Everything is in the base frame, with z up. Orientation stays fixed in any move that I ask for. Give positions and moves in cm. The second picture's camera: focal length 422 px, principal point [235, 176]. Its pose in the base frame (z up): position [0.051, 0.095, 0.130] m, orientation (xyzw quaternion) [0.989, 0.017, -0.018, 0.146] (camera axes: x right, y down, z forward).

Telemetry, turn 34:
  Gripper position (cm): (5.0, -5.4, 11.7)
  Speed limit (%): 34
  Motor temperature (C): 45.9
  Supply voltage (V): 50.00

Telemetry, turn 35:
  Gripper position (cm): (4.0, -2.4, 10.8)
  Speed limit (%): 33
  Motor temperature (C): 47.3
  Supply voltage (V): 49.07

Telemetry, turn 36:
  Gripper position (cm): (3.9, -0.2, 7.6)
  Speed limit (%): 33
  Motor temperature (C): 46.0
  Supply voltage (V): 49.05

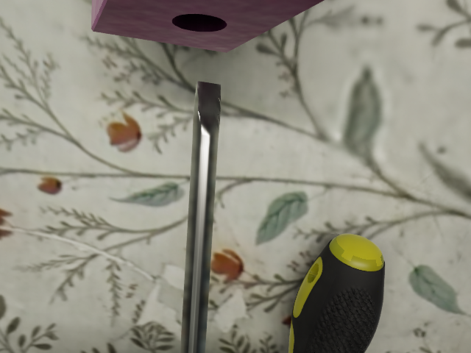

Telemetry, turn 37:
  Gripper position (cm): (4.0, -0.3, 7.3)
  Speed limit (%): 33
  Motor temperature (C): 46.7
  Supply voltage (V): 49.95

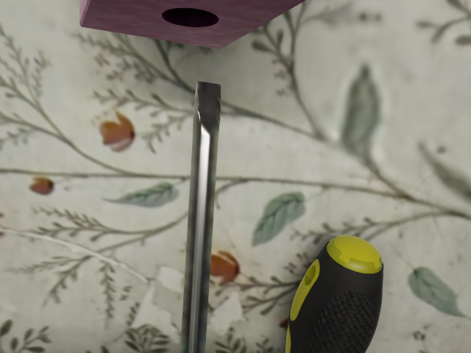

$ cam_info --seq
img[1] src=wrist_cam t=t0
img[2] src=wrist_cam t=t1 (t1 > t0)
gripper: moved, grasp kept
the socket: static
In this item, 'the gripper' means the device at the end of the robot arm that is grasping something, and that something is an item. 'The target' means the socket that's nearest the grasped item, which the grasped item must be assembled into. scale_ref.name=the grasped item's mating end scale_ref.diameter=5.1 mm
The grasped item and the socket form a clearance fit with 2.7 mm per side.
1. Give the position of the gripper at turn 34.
(5.0, -5.4, 11.7)
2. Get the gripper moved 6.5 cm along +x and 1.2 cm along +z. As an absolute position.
(10.5, -0.3, 8.5)
